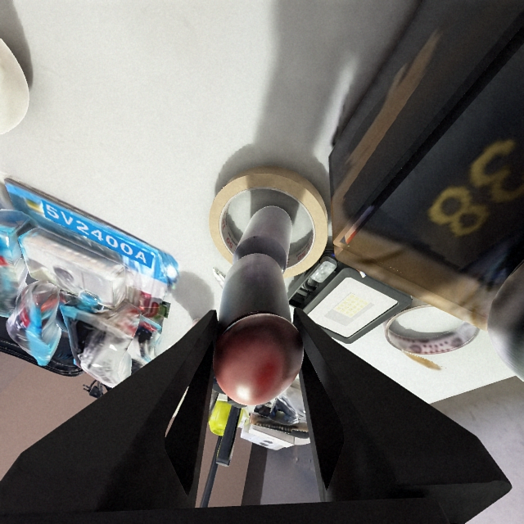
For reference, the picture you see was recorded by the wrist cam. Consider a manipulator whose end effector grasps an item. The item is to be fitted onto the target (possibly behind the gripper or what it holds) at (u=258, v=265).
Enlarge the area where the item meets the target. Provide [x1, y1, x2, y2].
[90, 190, 340, 440]
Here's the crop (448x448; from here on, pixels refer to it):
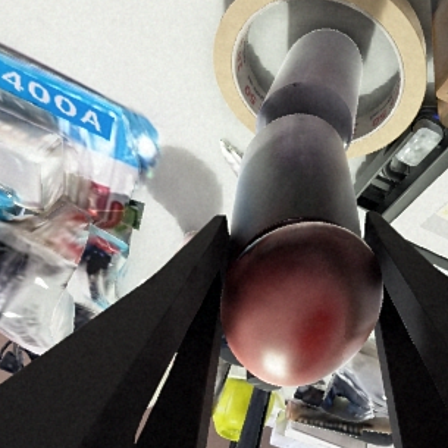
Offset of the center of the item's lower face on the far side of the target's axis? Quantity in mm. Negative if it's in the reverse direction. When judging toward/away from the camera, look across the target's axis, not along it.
5.2
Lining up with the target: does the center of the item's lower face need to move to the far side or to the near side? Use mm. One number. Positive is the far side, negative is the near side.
-5.2
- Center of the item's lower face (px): [292, 174]
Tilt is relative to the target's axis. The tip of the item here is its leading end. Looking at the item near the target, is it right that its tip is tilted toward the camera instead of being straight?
No
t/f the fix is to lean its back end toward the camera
false
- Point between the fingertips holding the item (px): [296, 230]
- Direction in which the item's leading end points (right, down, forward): [-0.05, -0.37, 0.93]
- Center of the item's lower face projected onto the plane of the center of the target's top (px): [301, 144]
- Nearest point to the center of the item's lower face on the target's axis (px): [292, 164]
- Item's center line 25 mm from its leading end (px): [293, 211]
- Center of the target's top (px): [302, 134]
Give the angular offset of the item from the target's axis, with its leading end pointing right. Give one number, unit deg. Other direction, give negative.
-9
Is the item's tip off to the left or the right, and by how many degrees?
The left, 9°
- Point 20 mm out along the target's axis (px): [291, 169]
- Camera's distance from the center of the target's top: 16.3 cm
